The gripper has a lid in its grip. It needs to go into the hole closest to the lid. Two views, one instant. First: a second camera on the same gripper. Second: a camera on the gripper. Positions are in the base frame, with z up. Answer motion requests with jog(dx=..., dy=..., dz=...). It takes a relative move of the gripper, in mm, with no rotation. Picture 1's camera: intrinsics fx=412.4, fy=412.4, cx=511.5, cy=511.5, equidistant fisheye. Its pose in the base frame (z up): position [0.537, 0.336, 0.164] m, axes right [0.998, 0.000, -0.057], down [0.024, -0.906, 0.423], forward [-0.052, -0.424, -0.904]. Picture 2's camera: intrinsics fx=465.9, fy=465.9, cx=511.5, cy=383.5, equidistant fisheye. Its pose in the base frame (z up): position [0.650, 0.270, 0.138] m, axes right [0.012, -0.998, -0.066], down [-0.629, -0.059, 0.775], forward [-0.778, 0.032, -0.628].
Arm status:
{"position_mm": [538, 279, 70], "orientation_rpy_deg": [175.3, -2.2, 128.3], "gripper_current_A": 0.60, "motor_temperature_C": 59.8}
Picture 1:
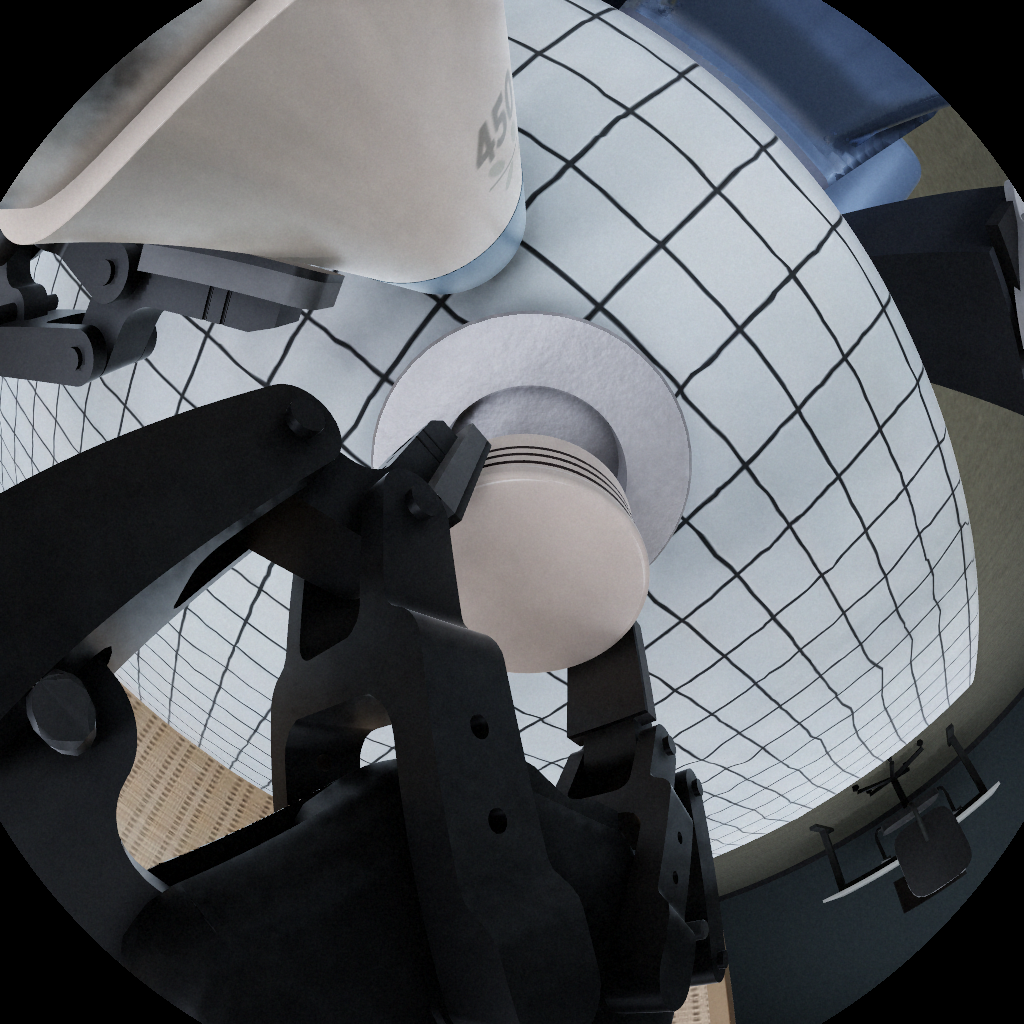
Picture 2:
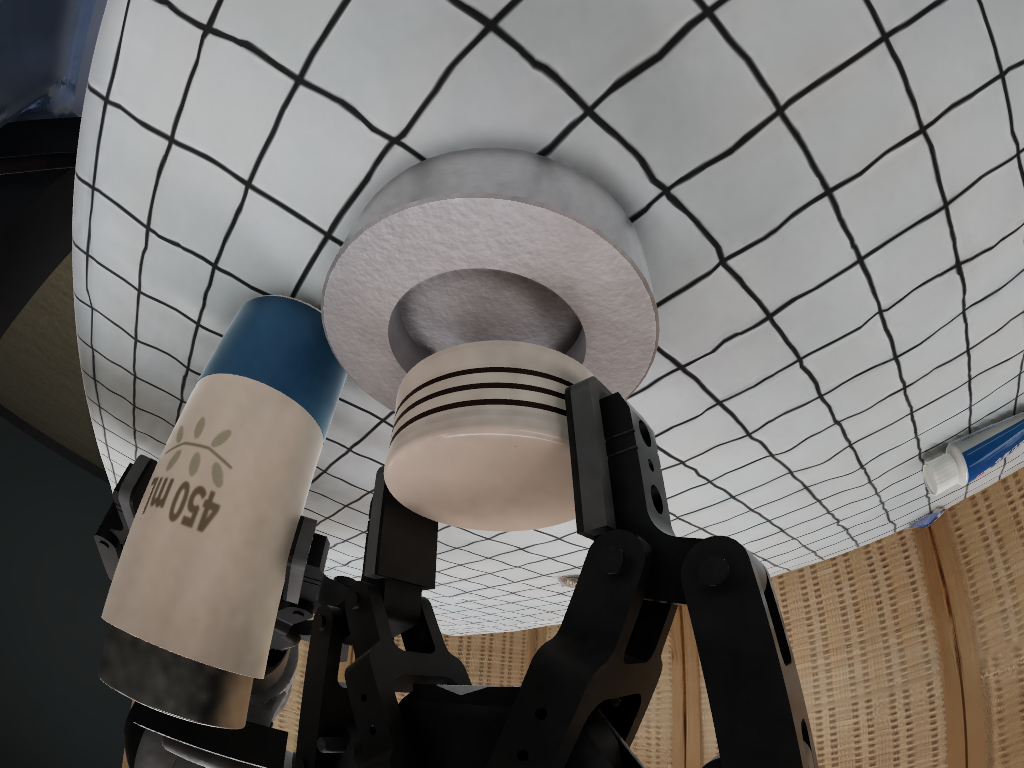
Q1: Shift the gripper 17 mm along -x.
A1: jog(dx=-17, dy=0, dz=0)
